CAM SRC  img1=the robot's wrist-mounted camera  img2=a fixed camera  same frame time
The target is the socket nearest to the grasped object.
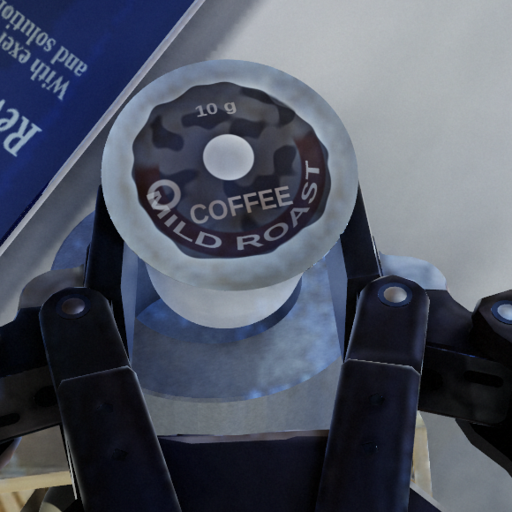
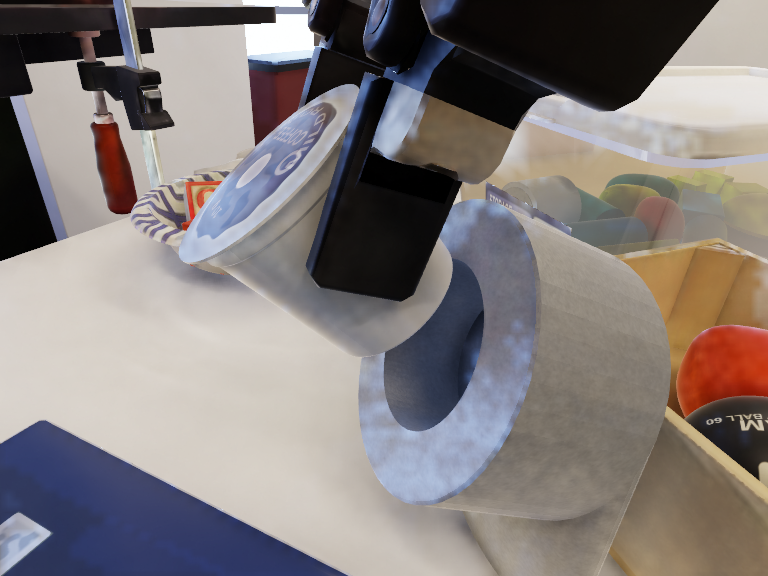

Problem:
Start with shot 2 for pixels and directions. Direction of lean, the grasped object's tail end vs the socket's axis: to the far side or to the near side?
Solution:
Near side

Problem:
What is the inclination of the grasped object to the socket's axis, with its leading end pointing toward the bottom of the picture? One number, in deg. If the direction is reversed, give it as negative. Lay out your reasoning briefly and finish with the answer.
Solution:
Leading end at [391, 297]
30 mm back along its center line: [313, 217]
If it were straight, that would be at [280, 262]
The difference has a component of 50.9 px toward the top of the picture
At about 4.36 px/mm, that's 50.9 / 4.36 = 11.7 mm
Its tail end leans asin(11.7 / 30) = 23° that way, so its leading end points toward the bottom of the picture
So: +23

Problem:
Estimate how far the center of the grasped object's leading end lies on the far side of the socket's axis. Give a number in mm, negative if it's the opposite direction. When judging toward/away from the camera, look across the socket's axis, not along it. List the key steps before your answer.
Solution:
Shot 2: leading end at [391, 297], socket at [427, 341]
Shot 1: leading end at [224, 254], socket at [210, 274]
Let g be the gap along the axis, d the offset away from shot 2's camera, and s the offset downward in shot 2
s ≈ -8.5 mm
In shot 2 it looks 11.6 mm out along the axis: 0.86 g + 0.52 d + 0.02 s = 11.6
In shot 1 it looks 3.4 mm across the axis (right is positive): 0.89 d - 0.45 s = 3.4
Solving: g = 14.0 mm, d = -0.5 mm
So: -0.5
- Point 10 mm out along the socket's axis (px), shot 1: [210, 244]
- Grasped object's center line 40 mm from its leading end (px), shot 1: [229, 181]
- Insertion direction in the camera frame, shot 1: [-0.02, 0.76, 0.65]
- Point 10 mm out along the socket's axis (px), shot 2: [395, 332]
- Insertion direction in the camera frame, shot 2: [0.87, 0.28, 0.42]
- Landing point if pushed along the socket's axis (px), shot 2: [436, 311]
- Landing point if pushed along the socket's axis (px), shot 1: [223, 296]

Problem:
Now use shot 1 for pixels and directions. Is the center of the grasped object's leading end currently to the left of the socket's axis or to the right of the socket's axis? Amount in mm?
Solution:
Right, 3.5 mm

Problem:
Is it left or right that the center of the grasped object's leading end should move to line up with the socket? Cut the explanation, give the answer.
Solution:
Left
